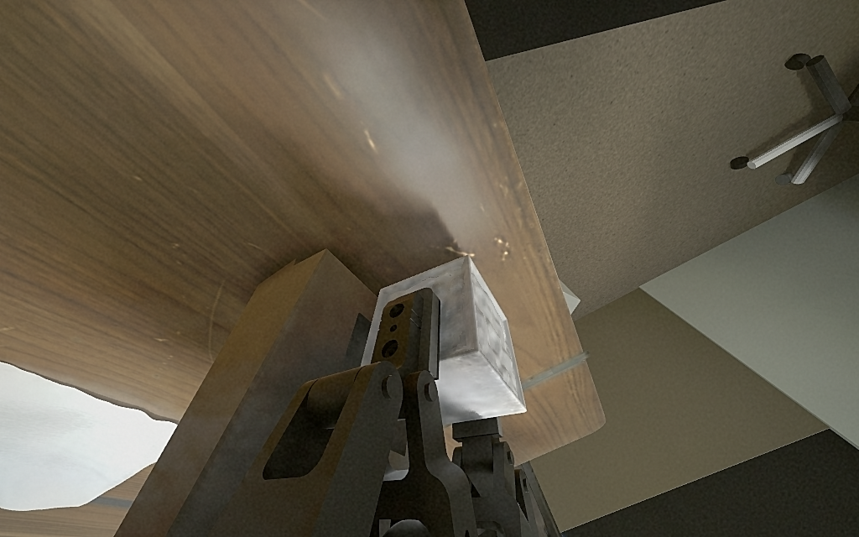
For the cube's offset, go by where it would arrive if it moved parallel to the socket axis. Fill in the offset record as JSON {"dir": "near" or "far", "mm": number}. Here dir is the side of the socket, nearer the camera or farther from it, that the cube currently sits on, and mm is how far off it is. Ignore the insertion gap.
{"dir": "far", "mm": 3.8}
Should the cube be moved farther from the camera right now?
No
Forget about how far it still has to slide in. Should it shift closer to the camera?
Yes
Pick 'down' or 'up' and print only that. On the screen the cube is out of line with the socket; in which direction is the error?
up
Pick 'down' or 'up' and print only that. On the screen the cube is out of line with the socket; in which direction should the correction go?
down
